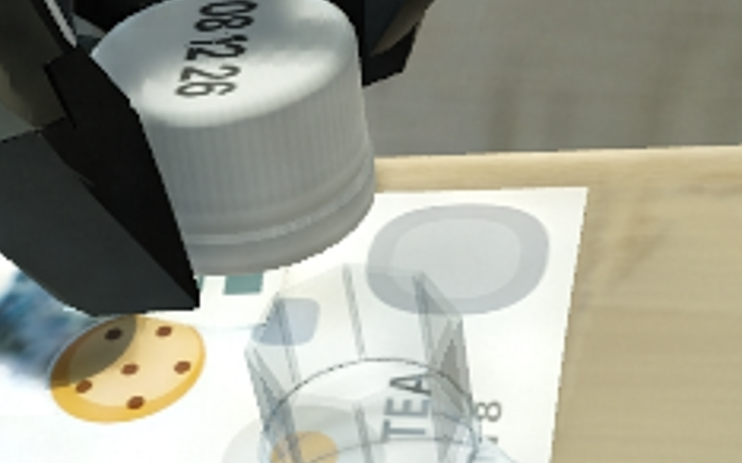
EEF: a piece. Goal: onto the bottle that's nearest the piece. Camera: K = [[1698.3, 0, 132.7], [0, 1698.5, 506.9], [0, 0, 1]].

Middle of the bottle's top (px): (350, 332)
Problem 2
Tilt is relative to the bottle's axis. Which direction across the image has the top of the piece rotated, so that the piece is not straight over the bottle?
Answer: Right
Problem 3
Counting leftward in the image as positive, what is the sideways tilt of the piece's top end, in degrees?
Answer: -4°
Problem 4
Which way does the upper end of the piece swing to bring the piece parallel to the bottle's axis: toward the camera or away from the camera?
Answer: Toward
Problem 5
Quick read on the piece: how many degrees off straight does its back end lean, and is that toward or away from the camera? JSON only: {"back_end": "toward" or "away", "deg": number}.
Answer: {"back_end": "away", "deg": 5}
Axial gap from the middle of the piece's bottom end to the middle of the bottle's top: 17.7 mm
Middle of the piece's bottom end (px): (241, 203)
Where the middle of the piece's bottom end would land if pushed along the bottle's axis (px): (267, 314)
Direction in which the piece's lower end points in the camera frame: [0.16, 0.74, 0.66]
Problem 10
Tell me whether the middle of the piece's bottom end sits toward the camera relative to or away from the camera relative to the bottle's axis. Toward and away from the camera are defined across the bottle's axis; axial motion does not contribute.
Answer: Away
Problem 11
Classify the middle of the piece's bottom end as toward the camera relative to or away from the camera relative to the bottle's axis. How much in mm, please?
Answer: Away, 6.9 mm
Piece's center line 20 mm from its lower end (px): (220, 50)
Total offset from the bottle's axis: 11.8 mm
